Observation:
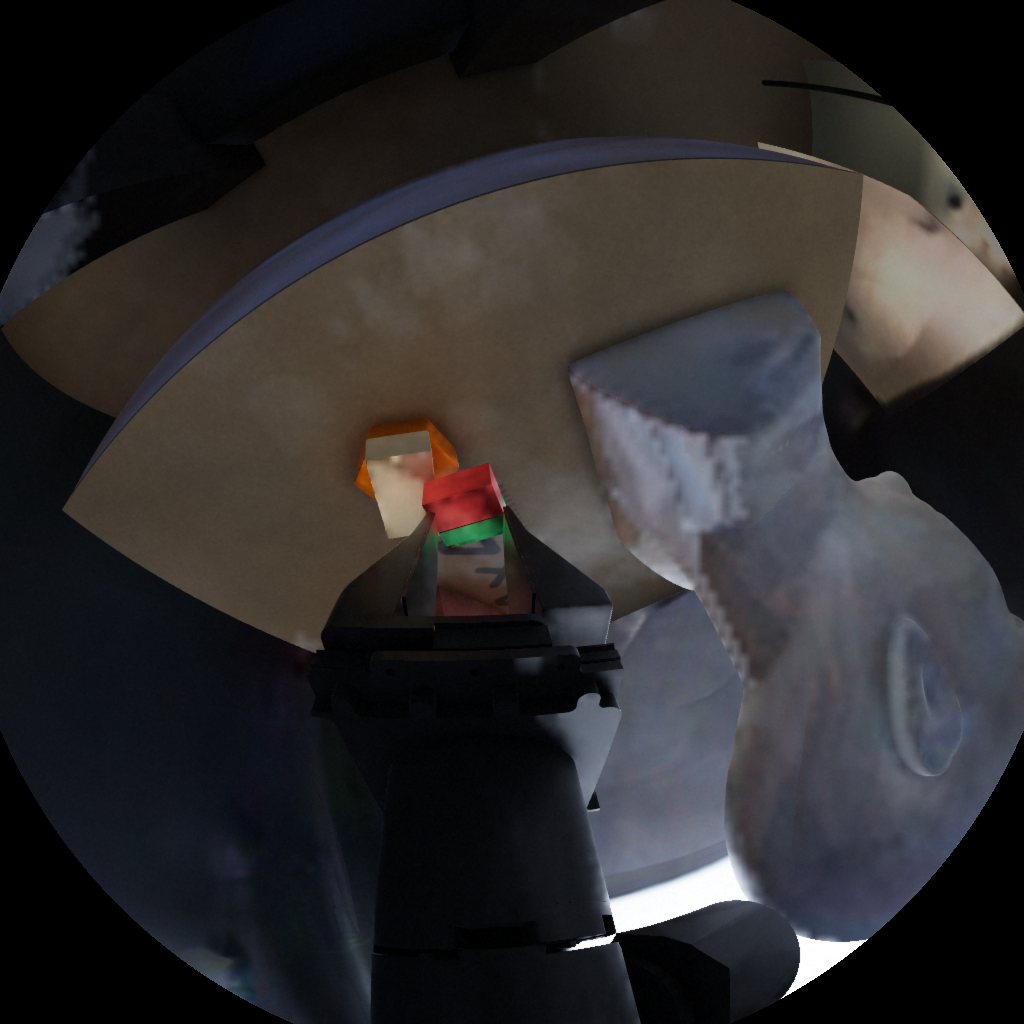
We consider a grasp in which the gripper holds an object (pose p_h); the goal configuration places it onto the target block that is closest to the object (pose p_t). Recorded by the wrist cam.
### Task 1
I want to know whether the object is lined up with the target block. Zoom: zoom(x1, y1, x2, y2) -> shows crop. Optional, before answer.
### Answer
zoom(320, 340, 640, 660)
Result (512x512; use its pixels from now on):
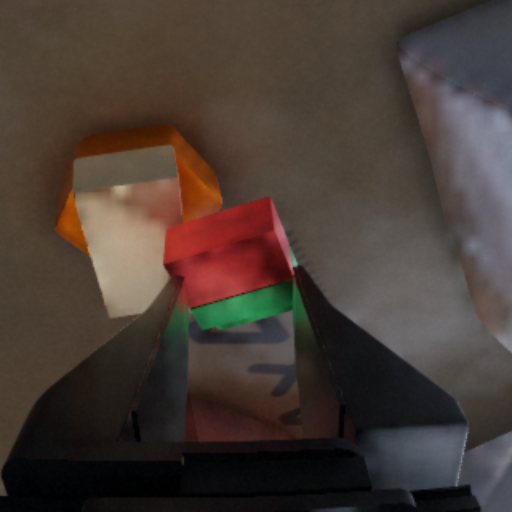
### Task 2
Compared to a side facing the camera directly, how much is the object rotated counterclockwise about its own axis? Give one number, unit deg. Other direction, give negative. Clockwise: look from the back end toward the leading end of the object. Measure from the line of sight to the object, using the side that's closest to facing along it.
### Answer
17.9
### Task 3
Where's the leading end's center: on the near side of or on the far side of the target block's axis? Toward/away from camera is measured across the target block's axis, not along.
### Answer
Near side
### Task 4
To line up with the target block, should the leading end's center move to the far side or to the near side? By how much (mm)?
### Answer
2.2 mm to the far side
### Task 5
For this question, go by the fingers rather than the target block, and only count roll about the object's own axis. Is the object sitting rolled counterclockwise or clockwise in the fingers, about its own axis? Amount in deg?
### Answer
18.3° counterclockwise
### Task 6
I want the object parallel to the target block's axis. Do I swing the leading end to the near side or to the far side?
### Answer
Near side
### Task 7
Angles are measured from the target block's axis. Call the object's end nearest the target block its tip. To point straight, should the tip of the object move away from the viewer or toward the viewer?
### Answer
toward
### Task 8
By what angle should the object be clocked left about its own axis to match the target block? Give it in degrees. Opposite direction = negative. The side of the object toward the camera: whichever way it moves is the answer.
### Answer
-18.0
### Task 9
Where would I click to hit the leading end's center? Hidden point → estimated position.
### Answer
[233, 247]
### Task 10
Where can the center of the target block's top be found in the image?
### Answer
[139, 256]
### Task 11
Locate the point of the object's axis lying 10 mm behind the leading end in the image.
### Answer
[234, 269]
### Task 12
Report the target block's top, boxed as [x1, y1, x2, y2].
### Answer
[71, 176, 194, 320]
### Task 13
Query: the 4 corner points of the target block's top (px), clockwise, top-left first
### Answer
[71, 193], [179, 176], [194, 306], [108, 320]
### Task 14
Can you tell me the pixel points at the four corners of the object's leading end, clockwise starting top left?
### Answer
[165, 227], [270, 194], [298, 265], [201, 294]
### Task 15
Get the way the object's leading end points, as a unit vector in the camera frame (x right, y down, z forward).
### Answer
[-0.12, -0.67, 0.74]
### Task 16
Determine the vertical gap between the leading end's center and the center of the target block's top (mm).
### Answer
4.6
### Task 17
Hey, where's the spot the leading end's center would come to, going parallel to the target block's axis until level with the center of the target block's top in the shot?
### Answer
[231, 235]
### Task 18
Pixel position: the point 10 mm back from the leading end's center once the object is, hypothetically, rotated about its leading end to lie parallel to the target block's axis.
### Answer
[239, 273]
